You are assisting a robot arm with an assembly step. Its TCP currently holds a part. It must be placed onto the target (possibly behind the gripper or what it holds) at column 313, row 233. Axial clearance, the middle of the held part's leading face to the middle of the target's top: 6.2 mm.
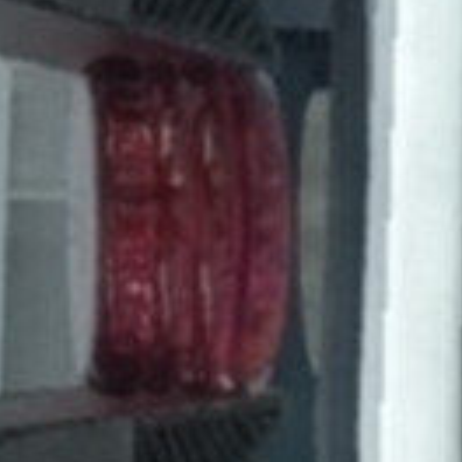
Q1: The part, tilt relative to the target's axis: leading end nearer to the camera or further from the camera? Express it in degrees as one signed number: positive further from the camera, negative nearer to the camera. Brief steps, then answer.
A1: If it were straight, the part would be seen about 85° from end-on
It's seen about 78° from end-on
Its back end leans 85 - 78 = 7° nearer to the camera, so its leading end points further from the camera
Final answer: 7
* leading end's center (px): (258,231)
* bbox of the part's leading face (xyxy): [226, 66, 297, 395]
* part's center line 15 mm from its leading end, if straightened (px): (119,230)
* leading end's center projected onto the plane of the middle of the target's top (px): (314,232)
